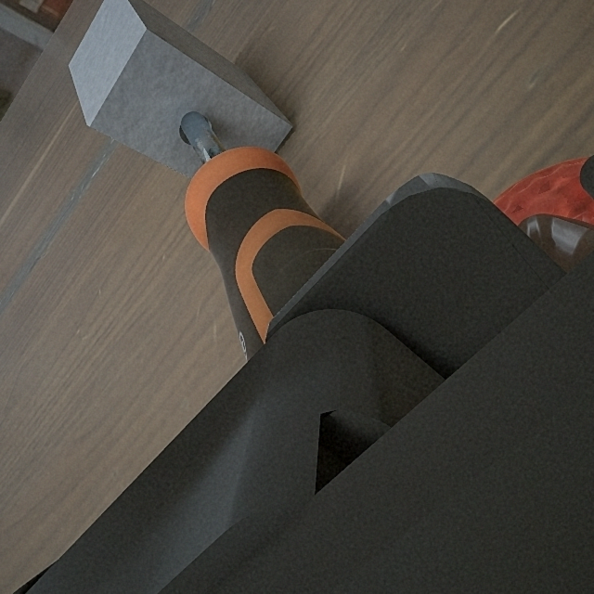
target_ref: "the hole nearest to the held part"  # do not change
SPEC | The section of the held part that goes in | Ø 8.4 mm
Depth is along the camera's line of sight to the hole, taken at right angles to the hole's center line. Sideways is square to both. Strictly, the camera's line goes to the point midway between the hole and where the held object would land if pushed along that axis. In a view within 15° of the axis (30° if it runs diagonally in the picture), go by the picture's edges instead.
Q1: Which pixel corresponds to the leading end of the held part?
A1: [192, 123]
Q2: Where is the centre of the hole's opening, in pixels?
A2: [195, 130]
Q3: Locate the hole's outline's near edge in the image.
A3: [187, 116]
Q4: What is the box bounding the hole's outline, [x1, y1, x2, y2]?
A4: [179, 114, 211, 145]
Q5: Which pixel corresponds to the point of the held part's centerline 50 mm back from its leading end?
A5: [240, 199]
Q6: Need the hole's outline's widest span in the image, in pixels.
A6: 33 px
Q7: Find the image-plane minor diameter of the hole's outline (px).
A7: 31 px
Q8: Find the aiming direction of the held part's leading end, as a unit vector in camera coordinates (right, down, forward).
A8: [-0.39, -0.63, 0.68]
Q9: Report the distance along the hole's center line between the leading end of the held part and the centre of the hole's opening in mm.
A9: 1.4 mm
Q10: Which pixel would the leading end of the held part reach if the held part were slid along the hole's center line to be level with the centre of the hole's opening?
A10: [191, 121]
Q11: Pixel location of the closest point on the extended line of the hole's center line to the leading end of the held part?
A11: [196, 131]
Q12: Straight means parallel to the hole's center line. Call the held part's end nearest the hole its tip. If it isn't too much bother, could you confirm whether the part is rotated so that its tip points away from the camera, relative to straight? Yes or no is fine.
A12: No
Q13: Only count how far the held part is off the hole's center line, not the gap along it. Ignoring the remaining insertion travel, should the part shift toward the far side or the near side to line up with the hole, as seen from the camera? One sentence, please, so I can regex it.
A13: It should shift toward the far side.
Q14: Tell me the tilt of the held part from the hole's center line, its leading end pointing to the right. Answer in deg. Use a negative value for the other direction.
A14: -0.3
